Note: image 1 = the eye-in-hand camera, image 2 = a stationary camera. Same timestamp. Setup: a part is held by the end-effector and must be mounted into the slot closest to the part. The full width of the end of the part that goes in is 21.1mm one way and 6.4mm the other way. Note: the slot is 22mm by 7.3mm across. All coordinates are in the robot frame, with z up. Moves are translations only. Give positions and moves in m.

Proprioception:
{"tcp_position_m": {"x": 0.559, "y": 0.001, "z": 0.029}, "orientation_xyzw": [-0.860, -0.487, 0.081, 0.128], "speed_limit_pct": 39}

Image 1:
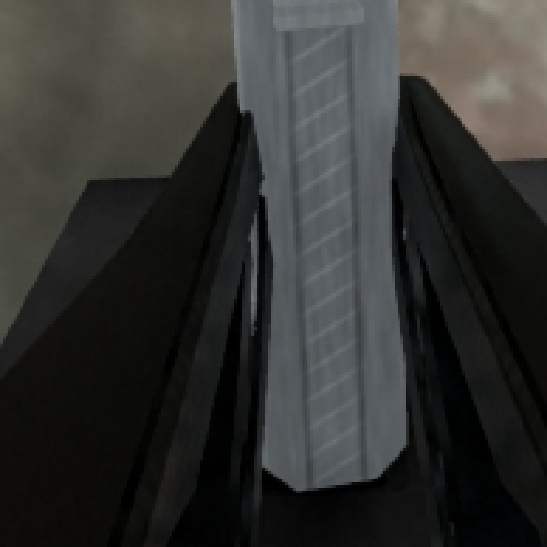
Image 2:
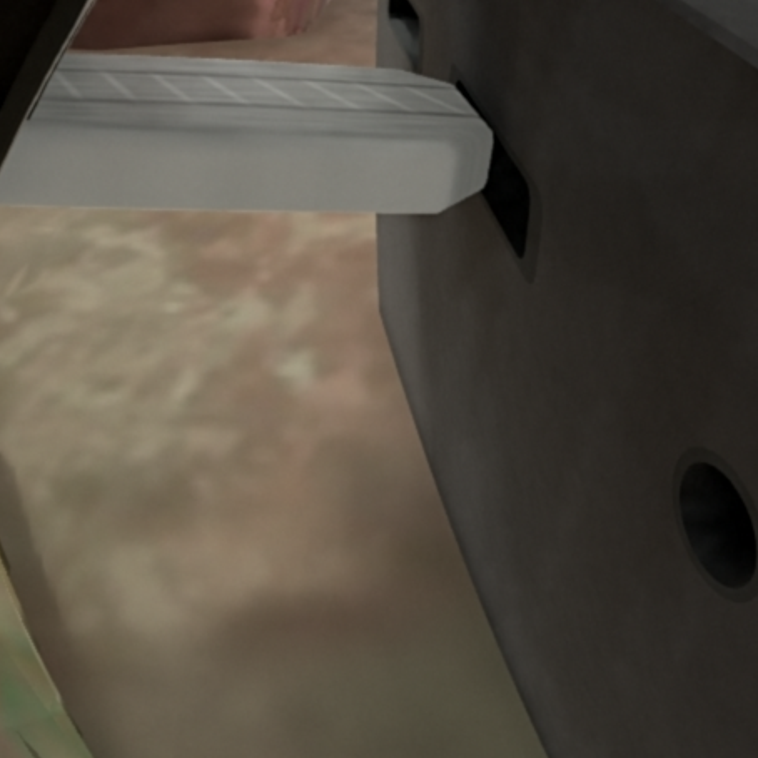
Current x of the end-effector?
0.559 m

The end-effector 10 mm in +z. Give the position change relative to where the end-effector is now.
{"x": 0.000, "y": 0.000, "z": 0.010}

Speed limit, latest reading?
39%
